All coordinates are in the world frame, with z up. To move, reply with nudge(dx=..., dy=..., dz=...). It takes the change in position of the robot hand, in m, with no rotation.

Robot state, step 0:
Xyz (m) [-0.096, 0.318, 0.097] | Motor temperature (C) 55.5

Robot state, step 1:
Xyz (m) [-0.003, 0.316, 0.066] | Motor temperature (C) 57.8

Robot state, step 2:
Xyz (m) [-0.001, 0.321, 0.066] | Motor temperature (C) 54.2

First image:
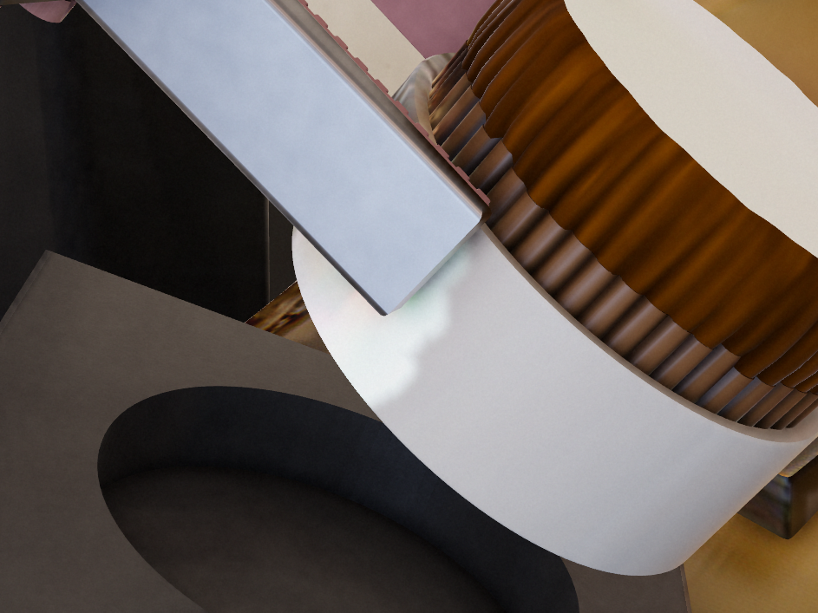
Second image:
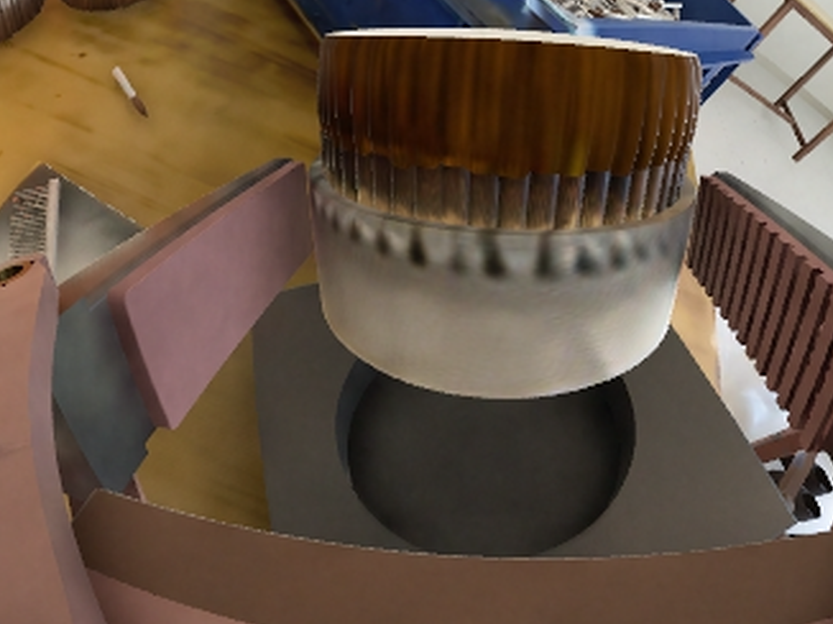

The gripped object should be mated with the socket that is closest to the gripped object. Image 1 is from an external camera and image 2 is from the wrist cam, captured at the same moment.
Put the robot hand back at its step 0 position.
nudge(dx=-0.095, dy=-0.003, dz=0.031)
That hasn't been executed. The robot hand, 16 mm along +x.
nudge(dx=0.016, dy=0.000, dz=0.000)
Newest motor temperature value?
54.2 C
